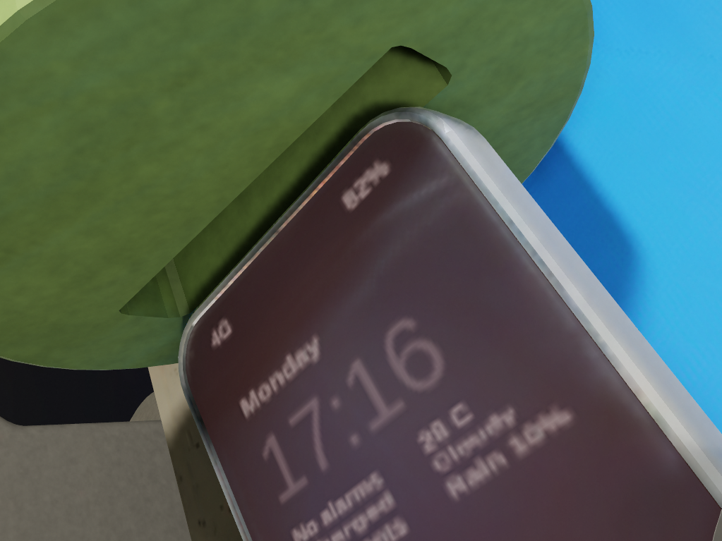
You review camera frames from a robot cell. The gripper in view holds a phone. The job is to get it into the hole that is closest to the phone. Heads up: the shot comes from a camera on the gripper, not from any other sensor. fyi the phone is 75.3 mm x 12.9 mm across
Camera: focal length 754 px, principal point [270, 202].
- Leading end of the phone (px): [289, 227]
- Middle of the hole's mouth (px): [270, 205]
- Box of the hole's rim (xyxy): [115, 40, 459, 319]
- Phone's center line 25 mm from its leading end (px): [353, 340]
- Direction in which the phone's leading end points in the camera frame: [-0.41, -0.75, 0.52]
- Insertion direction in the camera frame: [-0.33, -0.79, 0.52]
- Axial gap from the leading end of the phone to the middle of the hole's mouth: 5.0 mm
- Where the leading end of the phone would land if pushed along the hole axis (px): [280, 205]
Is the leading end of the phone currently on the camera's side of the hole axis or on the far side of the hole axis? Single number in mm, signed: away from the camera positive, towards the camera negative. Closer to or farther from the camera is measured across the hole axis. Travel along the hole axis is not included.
+1.4
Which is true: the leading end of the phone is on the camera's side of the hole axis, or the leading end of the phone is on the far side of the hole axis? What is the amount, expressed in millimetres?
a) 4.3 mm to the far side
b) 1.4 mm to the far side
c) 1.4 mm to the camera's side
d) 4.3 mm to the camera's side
b
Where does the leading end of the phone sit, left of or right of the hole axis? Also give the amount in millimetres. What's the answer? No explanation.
1.7 mm right
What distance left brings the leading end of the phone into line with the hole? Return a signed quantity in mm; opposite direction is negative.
+1.7
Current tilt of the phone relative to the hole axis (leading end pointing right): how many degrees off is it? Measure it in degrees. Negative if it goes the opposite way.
-5
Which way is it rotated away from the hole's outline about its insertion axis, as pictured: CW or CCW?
CCW
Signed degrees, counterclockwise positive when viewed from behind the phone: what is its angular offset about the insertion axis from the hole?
+2
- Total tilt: 5 deg
